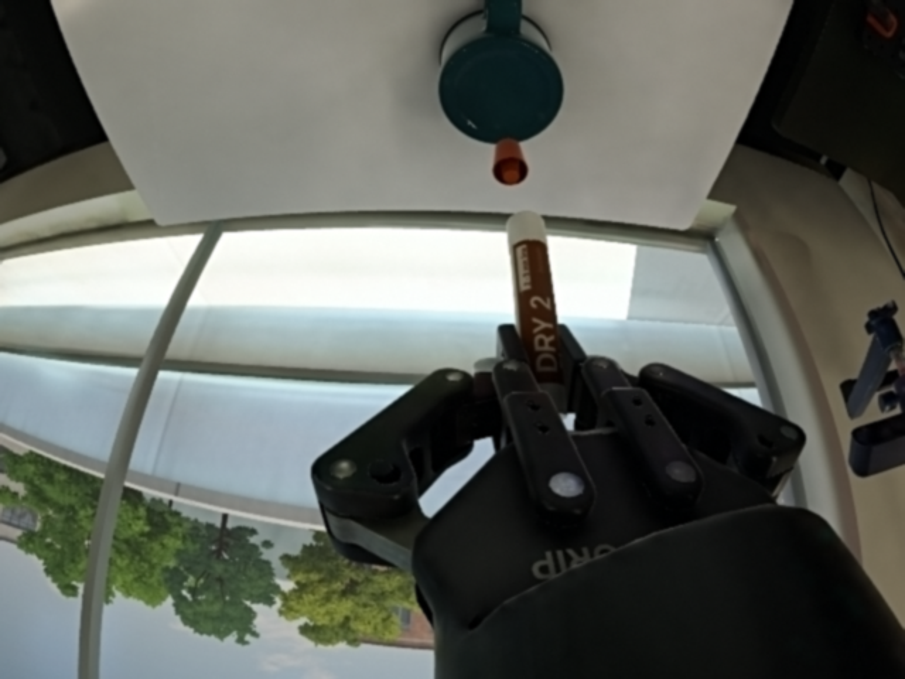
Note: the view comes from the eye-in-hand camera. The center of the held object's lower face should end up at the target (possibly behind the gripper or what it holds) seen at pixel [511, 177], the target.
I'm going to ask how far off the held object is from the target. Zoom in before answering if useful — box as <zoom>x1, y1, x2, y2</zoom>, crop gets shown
<zoom>450, 130, 600, 280</zoom>
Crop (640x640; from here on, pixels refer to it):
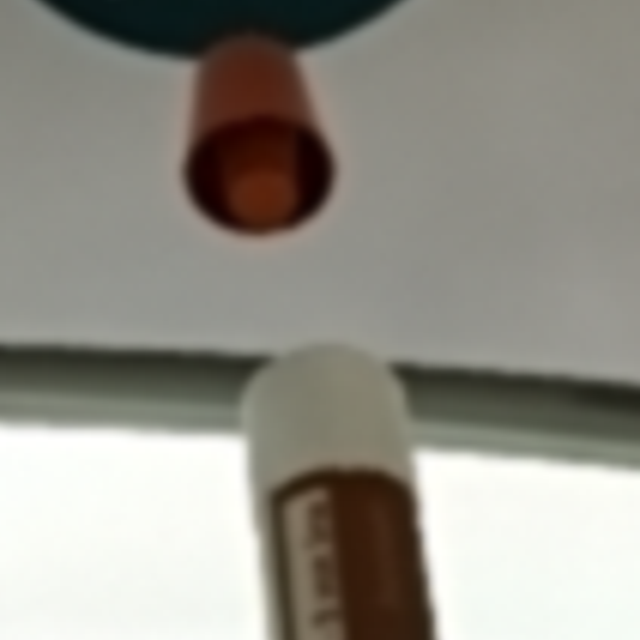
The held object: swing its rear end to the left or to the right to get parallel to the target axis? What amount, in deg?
left, 0.7°
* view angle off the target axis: 35.1°
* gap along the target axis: 33 mm
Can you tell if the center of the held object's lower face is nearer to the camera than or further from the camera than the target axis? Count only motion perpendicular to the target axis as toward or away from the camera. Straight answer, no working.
further
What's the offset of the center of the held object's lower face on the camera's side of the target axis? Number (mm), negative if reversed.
-3
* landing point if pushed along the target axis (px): (297, 219)
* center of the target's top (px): (262, 200)
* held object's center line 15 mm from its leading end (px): (336, 504)
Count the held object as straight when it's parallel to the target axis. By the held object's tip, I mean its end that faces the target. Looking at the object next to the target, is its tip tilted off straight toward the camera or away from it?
Its tip is tilted off toward the camera.
